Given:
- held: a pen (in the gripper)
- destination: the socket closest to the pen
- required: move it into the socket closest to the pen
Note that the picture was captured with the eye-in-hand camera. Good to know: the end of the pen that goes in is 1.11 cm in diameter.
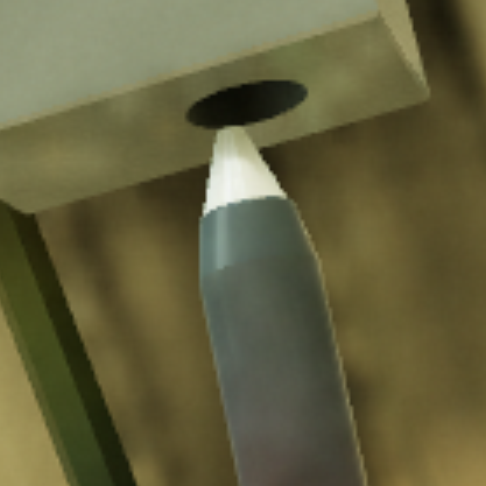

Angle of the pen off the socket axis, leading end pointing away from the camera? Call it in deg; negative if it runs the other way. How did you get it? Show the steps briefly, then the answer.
Leading end at (229, 129)
20 mm back along its center line: (272, 335)
If it were straight, that would be at (274, 334)
The difference has a component of 0.8 px further from the camera
At about 2.28 px/mm, that's 0.8 / 2.28 = 0.4 mm
Its back end leans asin(0.4 / 20) = 1° that way, so its leading end points nearer to the camera
Answer: -1

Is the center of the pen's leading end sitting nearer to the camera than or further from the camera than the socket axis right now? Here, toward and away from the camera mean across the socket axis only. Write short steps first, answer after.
Leading end at (229, 129), socket at (246, 104)
Gap along the axis ≈ 3.9 mm
Pushed straight in, it lands at (221, 91)
Its miss has a component of 18.8 px nearer to the camera
Scale that way ≈ 3.46 px/mm
Offset = 18.8 / 3.46 = 5.4 mm
Answer: Nearer
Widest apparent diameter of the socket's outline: 125 px
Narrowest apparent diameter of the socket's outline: 41 px
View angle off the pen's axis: 73°
